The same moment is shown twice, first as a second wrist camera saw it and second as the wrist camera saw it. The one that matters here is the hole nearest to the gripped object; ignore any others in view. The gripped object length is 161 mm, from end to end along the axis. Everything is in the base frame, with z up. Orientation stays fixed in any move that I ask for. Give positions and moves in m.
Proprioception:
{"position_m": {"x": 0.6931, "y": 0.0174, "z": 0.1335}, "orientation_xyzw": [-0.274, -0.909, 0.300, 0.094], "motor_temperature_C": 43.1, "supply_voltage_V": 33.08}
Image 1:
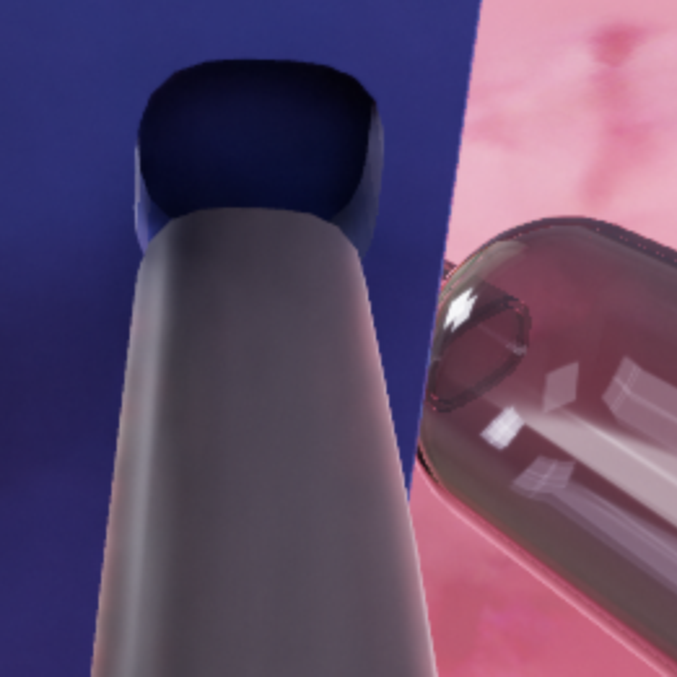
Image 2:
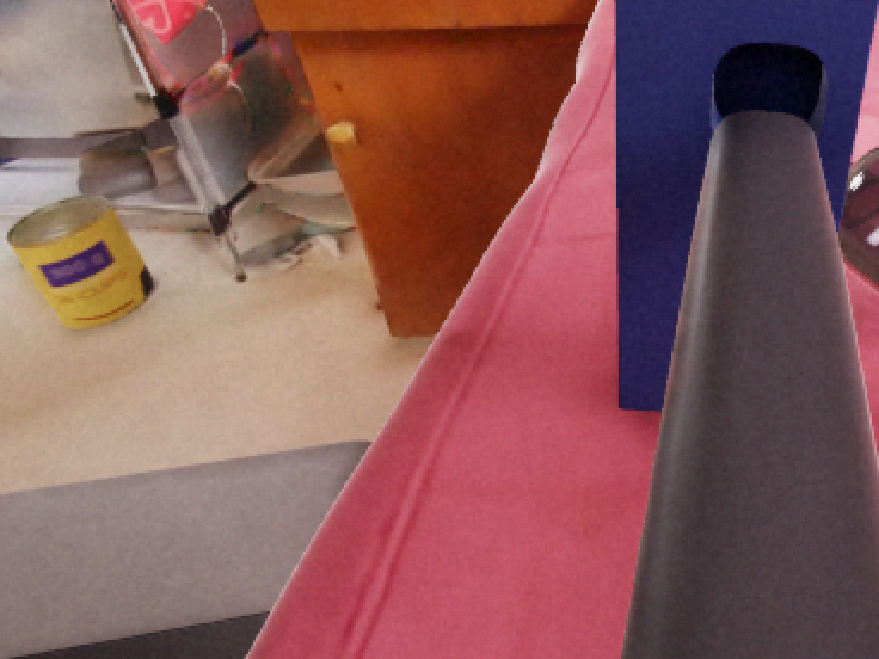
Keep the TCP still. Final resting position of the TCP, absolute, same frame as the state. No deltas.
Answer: {"x": 0.6931, "y": 0.0174, "z": 0.1335}
